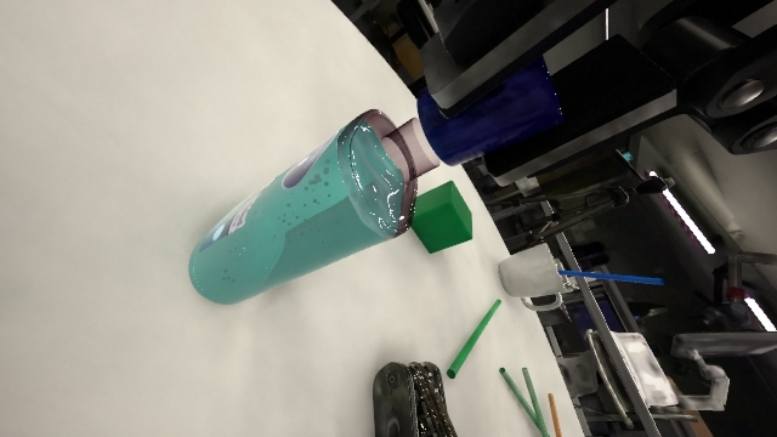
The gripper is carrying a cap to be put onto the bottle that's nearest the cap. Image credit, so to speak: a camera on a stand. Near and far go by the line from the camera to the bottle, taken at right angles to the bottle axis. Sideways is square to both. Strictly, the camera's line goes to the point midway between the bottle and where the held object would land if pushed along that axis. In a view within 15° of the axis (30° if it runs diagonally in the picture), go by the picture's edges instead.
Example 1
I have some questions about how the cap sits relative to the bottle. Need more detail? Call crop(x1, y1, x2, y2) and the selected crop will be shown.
crop(340, 0, 580, 240)
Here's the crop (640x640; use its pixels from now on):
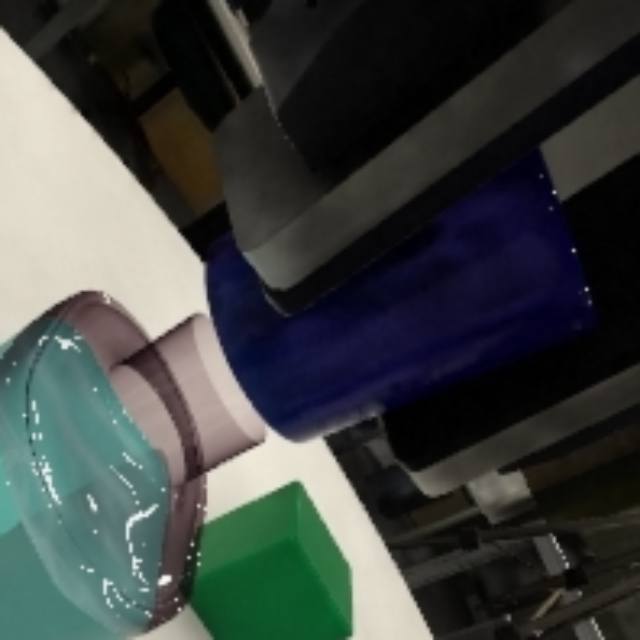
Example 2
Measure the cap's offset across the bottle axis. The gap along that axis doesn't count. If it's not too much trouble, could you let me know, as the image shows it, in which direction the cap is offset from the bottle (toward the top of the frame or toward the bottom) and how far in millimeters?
Toward the top of the frame, 1.4 mm
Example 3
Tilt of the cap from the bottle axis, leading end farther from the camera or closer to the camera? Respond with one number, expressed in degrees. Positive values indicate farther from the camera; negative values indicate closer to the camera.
9
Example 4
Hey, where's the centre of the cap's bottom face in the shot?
(264, 343)
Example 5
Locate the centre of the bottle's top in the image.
(150, 425)
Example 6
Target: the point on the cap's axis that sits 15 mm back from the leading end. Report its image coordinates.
(409, 267)
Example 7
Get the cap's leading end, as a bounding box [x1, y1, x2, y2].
[202, 239, 316, 445]
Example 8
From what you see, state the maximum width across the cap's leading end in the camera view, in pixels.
220
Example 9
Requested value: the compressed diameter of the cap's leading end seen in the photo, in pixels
78
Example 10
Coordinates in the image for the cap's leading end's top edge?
(218, 239)
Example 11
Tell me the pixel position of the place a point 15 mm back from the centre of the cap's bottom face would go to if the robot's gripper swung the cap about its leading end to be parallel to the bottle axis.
(408, 259)
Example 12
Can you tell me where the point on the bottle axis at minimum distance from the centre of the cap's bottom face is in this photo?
(268, 357)
